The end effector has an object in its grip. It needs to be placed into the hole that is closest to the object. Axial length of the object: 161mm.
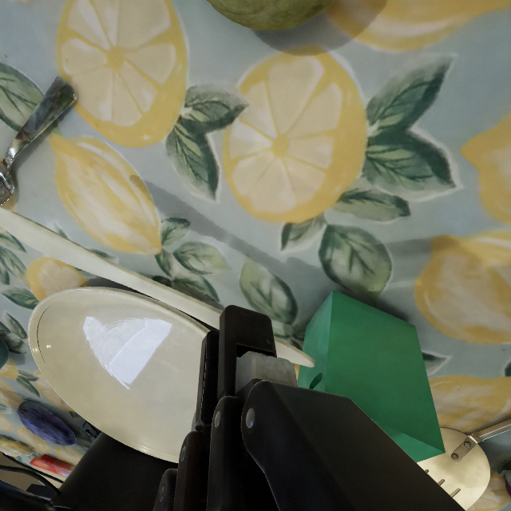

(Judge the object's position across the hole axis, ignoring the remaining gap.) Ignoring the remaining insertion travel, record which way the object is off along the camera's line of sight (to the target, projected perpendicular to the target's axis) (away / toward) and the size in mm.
Toward, 5.8 mm
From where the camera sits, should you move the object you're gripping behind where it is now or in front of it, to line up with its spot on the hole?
Behind
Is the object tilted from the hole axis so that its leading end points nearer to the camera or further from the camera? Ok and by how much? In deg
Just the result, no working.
11° further
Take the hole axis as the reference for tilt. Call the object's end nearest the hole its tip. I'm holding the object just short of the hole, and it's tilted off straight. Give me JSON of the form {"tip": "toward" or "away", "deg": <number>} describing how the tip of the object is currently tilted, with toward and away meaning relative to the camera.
{"tip": "away", "deg": 11}
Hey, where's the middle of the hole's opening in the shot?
(315,381)
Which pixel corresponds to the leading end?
(313,364)
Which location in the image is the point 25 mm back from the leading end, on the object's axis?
(267,342)
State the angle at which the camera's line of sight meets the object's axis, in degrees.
61
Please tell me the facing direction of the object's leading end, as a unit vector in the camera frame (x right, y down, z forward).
[0.87, 0.46, 0.15]
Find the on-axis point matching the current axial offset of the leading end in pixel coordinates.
(305,376)
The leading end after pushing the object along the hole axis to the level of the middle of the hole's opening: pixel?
(323,369)
